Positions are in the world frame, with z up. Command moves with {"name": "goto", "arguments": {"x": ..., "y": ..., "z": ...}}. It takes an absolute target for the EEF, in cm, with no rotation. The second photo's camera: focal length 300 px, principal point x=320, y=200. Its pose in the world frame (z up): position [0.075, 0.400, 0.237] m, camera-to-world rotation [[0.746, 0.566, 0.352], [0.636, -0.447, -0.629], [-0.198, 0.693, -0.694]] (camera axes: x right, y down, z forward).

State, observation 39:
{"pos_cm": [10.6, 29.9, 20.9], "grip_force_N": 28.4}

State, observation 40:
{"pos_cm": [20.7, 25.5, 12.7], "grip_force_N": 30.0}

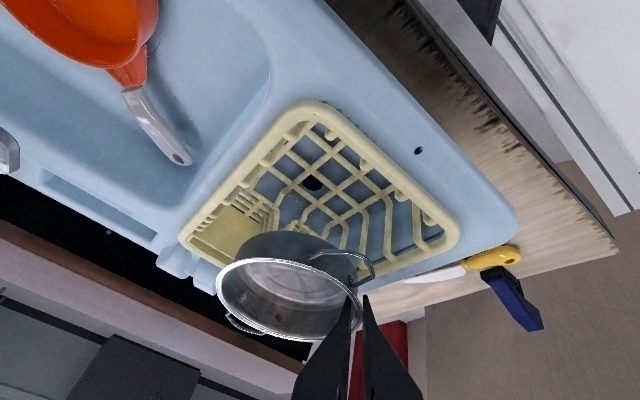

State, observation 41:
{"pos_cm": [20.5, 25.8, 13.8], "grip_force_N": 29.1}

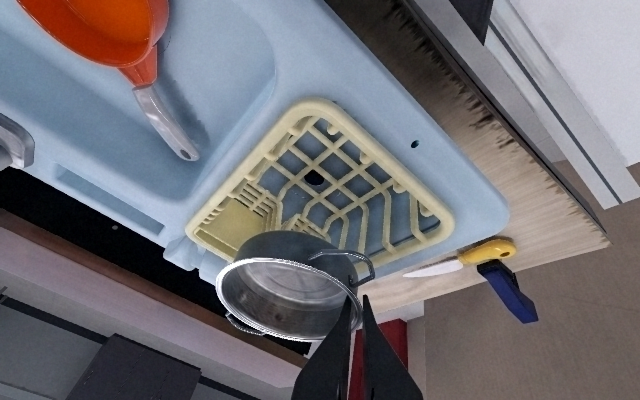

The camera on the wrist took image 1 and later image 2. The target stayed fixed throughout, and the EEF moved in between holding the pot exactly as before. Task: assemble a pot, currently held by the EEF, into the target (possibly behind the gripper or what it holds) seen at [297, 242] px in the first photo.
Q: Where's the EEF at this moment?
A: [20.5, 25.8, 13.8]
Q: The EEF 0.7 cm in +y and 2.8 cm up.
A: {"name": "goto", "arguments": {"x": 20.5, "y": 26.5, "z": 16.6}}
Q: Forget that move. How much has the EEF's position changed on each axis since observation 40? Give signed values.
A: [-0.2, 0.3, 1.1]
